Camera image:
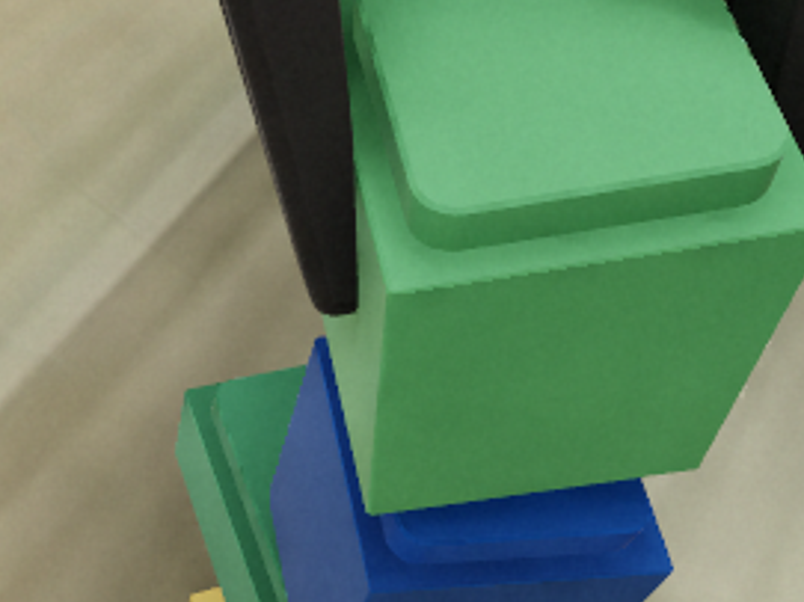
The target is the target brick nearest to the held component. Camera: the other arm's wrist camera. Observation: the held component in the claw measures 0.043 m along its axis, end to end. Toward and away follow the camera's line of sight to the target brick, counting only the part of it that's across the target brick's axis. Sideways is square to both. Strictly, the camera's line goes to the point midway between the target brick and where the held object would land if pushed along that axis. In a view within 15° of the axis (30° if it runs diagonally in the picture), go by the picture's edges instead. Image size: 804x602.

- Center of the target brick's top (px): [498, 424]
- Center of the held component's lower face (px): [490, 360]
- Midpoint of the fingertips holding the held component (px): [524, 269]
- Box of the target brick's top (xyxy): [349, 315, 663, 547]
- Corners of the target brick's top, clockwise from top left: [349, 328], [585, 315], [663, 530], [400, 547]
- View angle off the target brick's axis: 36 degrees
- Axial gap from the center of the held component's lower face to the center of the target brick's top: 5.1 mm
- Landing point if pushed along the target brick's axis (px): [476, 387]
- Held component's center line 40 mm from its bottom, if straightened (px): [638, 70]
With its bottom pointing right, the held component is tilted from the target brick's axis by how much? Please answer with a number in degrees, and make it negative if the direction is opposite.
7
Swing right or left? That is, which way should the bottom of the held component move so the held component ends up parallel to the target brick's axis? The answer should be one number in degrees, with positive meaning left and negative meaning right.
7
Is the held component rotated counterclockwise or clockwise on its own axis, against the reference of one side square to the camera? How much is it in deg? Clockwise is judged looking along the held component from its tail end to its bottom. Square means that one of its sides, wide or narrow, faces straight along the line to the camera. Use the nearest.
Counterclockwise, 24 degrees
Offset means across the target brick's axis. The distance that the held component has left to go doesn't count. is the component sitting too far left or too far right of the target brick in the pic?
too far left
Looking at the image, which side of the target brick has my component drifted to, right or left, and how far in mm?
Left, 3.8 mm
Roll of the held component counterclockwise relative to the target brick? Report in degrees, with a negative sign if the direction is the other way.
0
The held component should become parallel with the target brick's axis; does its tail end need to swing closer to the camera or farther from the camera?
Farther
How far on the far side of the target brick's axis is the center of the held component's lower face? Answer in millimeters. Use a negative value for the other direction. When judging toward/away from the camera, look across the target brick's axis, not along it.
3.1
